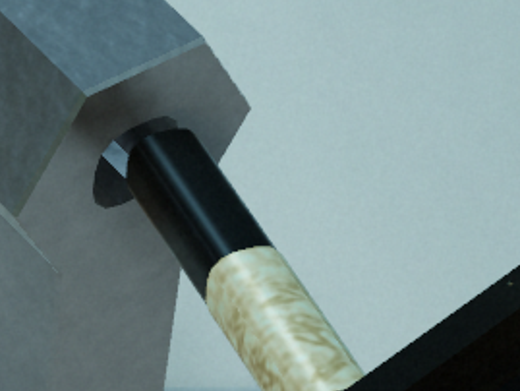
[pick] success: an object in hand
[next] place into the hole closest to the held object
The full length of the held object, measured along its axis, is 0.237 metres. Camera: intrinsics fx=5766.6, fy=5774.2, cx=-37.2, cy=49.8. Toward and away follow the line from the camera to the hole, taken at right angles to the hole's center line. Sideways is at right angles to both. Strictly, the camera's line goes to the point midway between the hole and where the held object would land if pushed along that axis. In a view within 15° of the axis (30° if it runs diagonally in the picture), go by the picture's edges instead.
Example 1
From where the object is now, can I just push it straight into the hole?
No. Swing the object's rear end 8 deg up in the image and 14 deg farther from the camera, pivoting on its leading end. Move the object 1.8 mm down in the image and 2.1 mm farther from the camera. Then slide it straight in.
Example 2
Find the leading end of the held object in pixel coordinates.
(160, 157)
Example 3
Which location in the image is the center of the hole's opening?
(135, 162)
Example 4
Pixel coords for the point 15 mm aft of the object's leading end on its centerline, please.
(226, 255)
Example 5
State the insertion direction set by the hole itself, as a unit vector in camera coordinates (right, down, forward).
[-0.59, -0.58, 0.57]
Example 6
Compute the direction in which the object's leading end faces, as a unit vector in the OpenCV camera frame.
[-0.37, -0.56, 0.74]
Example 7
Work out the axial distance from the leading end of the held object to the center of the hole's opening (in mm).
2.9
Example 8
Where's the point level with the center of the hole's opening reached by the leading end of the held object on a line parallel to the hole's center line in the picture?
(140, 139)
